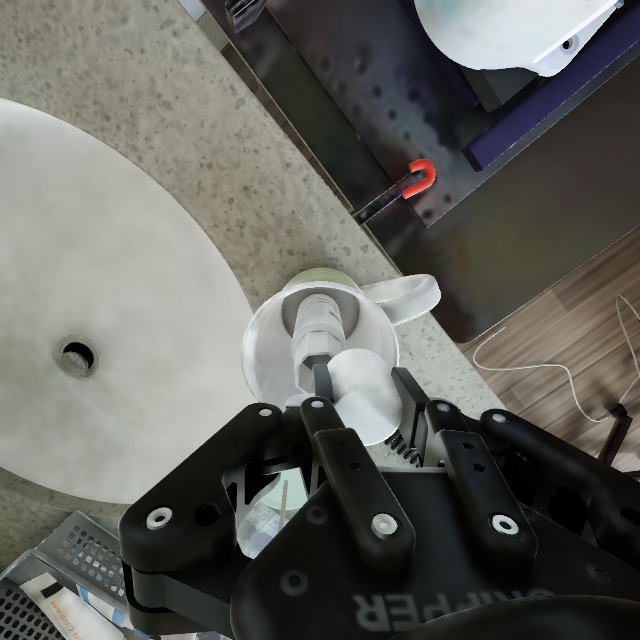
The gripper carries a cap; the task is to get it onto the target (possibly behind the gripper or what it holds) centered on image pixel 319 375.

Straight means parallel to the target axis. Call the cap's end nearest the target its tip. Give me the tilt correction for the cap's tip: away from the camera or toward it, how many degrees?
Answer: Away from the camera, 3°

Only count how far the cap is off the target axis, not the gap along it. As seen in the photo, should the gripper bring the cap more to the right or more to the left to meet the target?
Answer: It should bring it more to the left.

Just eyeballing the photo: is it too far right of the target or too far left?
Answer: It's too far right.
